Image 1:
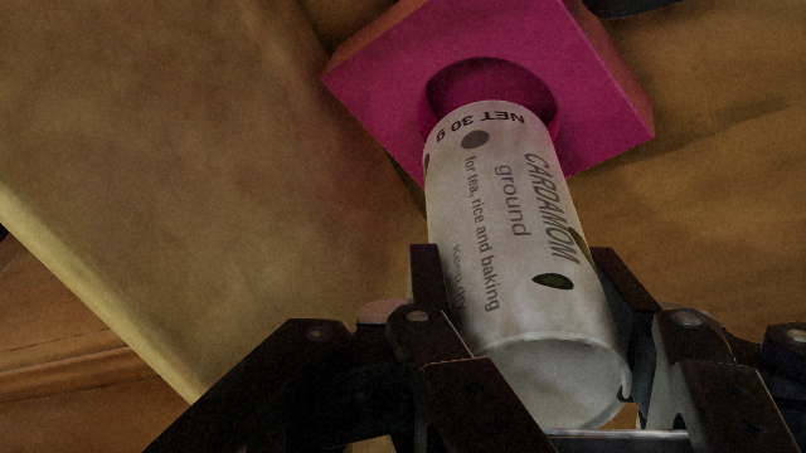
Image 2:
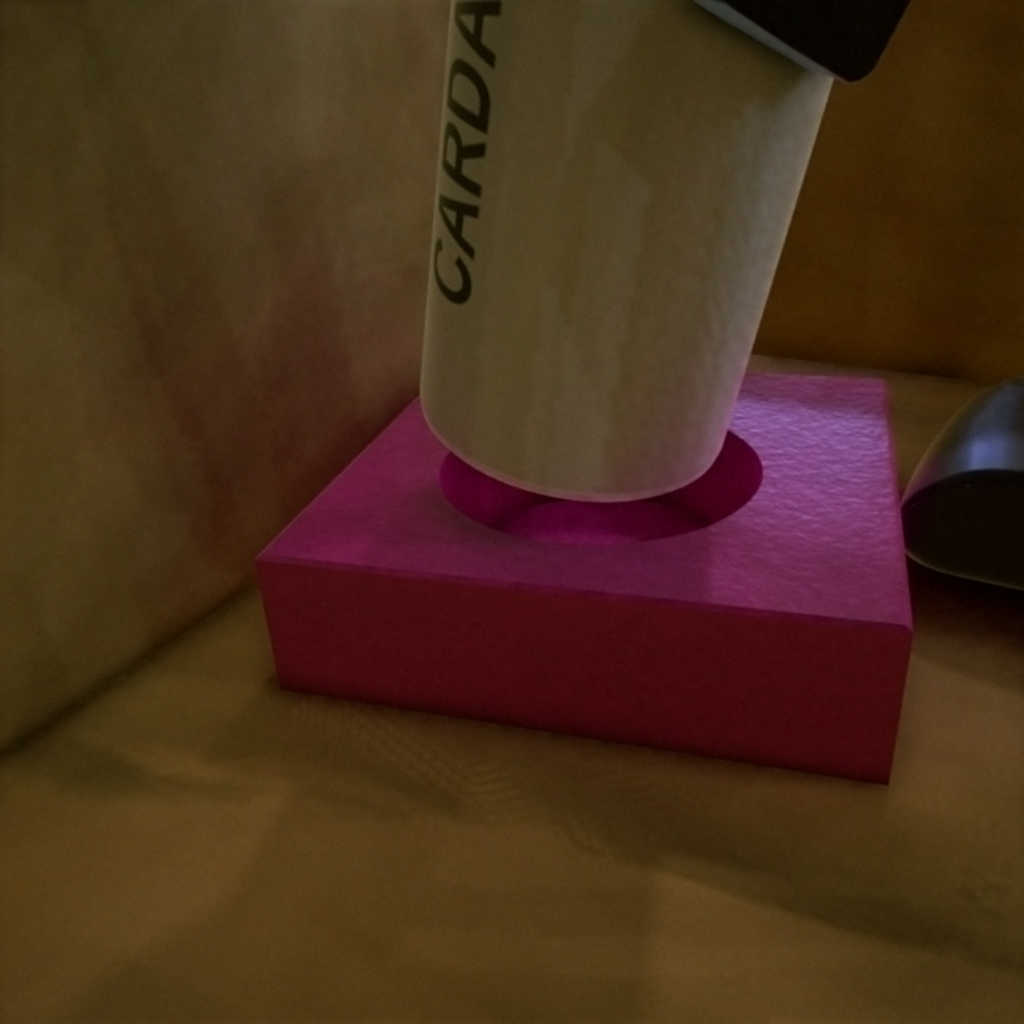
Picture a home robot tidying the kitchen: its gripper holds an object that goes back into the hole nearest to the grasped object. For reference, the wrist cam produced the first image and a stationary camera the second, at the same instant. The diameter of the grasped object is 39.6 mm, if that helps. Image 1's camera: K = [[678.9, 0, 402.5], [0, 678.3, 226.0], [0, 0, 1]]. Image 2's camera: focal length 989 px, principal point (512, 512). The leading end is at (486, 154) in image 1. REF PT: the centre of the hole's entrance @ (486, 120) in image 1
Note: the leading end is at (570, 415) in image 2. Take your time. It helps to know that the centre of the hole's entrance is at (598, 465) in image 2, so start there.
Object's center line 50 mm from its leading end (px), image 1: (509, 266)
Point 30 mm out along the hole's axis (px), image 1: (473, 181)
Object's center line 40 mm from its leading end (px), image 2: (630, 96)
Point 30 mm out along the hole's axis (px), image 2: (595, 248)
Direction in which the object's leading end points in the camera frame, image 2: [-0.13, 0.79, 0.60]
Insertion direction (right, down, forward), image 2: [0.05, 0.88, 0.46]
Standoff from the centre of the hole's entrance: 9.5 mm
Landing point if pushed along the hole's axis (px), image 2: (572, 481)
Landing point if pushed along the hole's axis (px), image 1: (490, 136)

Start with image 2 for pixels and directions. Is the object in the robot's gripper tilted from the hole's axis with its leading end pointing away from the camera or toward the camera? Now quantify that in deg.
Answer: Away, 9°

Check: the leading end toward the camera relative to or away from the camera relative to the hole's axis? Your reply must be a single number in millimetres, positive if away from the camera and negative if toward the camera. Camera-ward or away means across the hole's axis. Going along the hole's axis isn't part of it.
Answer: -4.8

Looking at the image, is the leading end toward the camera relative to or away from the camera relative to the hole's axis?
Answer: Toward

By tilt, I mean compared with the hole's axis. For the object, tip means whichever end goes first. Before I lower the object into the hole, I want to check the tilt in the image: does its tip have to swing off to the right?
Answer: Yes

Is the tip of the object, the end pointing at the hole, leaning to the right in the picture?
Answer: No

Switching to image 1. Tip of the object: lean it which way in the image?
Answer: Right
